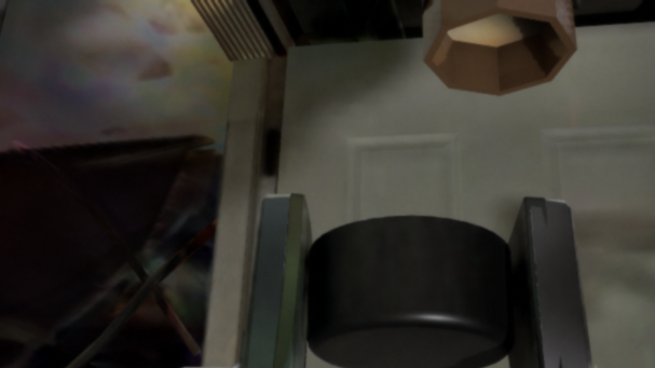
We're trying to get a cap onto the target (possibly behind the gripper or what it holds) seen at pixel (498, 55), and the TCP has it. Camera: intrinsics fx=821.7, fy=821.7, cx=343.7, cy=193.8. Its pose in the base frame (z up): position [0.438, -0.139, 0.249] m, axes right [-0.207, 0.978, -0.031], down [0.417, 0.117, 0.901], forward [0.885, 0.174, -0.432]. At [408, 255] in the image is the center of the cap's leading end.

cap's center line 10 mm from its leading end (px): [409, 317]
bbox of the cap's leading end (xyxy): [309, 213, 510, 289]
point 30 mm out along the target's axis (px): [508, 217]
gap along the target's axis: 35.2 mm
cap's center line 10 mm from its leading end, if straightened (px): [408, 318]
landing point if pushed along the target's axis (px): [408, 66]
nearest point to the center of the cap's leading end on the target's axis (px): [510, 249]

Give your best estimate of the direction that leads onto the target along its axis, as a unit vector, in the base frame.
[0.00, 0.00, -1.00]

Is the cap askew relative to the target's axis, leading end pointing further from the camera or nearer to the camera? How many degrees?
1 degree further

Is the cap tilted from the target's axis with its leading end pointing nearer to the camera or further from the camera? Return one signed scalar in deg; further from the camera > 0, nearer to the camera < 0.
+1

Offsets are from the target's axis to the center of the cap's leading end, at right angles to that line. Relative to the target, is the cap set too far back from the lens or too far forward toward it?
Too far back from the lens, 1.8 mm.

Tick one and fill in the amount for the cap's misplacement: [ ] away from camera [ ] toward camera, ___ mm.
Away from camera, 1.8 mm

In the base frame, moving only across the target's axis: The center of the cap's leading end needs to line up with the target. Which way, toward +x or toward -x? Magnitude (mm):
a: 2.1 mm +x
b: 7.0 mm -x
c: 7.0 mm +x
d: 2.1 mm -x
b

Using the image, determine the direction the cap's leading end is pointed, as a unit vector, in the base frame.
[0.01, 0.00, -1.00]

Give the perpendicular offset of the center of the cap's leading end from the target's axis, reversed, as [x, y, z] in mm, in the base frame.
[-7.0, 13.9, 0.0]
